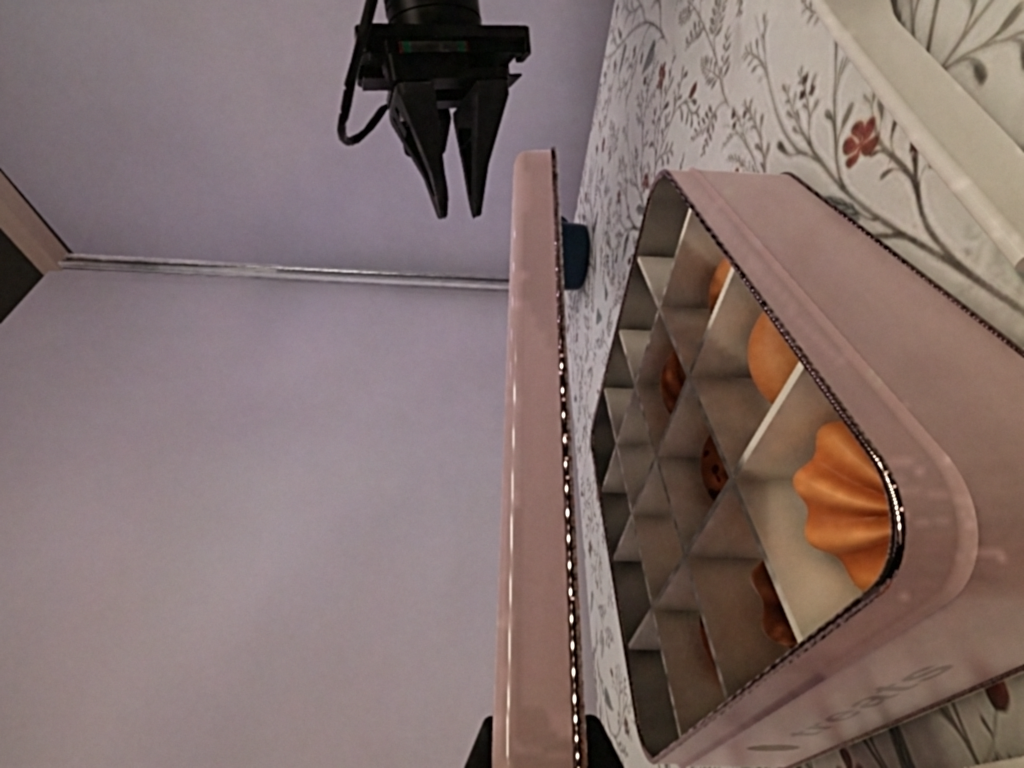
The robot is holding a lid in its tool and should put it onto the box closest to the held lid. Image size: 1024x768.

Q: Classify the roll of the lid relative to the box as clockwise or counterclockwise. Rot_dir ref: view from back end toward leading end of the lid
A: Clockwise
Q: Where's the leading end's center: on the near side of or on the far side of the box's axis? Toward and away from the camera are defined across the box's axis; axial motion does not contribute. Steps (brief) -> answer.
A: Leading end at (556, 488), box at (651, 455)
Gap along the axis ≈ 41.3 mm
Pushed straight on, it lands at (660, 491)
Its miss has a component of 8.3 px to the near side
Scale that way ≈ 0.85 px/mm
Offset = 8.3 / 0.85 = 9.8 mm
Answer: Near side
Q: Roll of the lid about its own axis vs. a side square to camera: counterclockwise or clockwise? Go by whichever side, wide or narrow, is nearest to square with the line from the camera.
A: Counterclockwise
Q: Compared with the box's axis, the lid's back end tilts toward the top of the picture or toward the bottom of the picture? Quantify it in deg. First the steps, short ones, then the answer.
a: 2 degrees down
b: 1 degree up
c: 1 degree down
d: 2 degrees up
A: Leading end at (556, 488)
10 mm back along its center line: (531, 488)
If it were straight, that would be at (531, 487)
The difference has a component of 0.8 px toward the bottom of the picture
At about 2.61 px/mm, that's 0.8 / 2.61 = 0.3 mm
Its back end leans asin(0.3 / 10) = 2° that way, so its leading end points toward the top of the picture
Answer: a
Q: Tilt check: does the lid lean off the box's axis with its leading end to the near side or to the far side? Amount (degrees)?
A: 6 degrees to the near side
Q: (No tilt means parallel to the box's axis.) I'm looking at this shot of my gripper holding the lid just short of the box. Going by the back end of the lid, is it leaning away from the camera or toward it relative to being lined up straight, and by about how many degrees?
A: Away from the camera, 6°
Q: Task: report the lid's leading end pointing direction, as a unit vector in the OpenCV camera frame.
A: [1.00, -0.01, -0.06]
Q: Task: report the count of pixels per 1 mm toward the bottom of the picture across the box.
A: 2.4
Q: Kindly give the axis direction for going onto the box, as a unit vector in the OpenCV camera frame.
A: [1.00, 0.04, 0.04]
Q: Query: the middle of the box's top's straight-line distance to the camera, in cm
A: 20.9 cm
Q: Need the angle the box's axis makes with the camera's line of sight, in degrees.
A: 71
